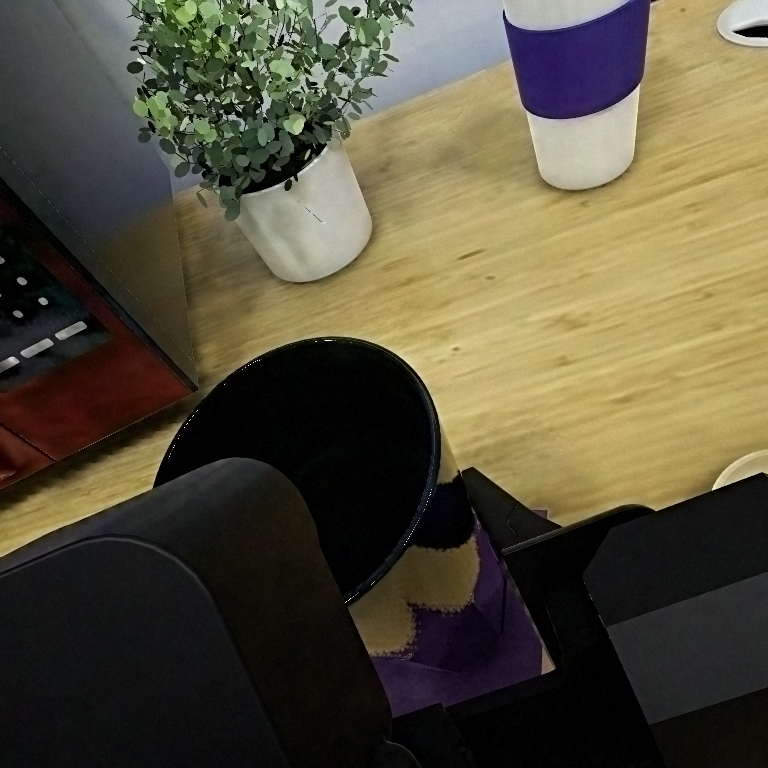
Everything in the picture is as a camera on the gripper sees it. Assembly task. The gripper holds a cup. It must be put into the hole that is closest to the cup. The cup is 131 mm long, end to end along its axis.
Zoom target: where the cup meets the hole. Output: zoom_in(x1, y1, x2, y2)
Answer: zoom_in(220, 318, 670, 768)
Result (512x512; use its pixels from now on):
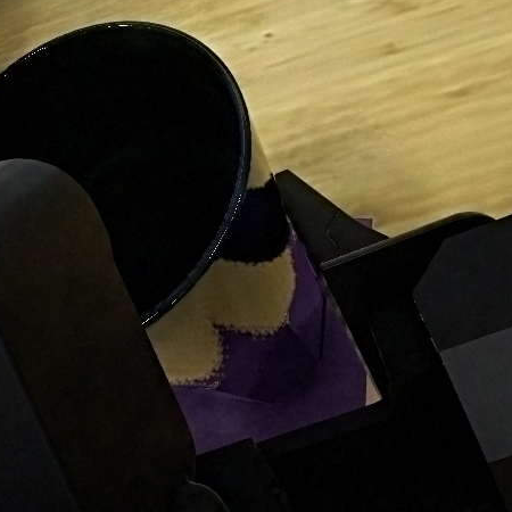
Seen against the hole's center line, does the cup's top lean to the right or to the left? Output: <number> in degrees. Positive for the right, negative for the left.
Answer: -3
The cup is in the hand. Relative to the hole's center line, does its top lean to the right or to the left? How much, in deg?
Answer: 3° left
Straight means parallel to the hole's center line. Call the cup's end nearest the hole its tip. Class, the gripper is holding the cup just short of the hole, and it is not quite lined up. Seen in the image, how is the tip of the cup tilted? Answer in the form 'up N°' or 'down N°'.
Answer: up 2°
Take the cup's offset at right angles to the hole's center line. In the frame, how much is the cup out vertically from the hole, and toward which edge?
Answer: 4 mm, toward the bottom edge
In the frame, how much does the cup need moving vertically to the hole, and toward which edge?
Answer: 4 mm, toward the top edge
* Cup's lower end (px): [252, 324]
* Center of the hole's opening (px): [246, 315]
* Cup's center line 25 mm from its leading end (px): [230, 305]
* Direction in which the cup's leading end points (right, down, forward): [0.36, 0.53, 0.77]
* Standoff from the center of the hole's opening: 2 mm
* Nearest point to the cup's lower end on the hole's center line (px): [244, 313]
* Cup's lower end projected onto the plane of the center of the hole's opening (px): [253, 326]
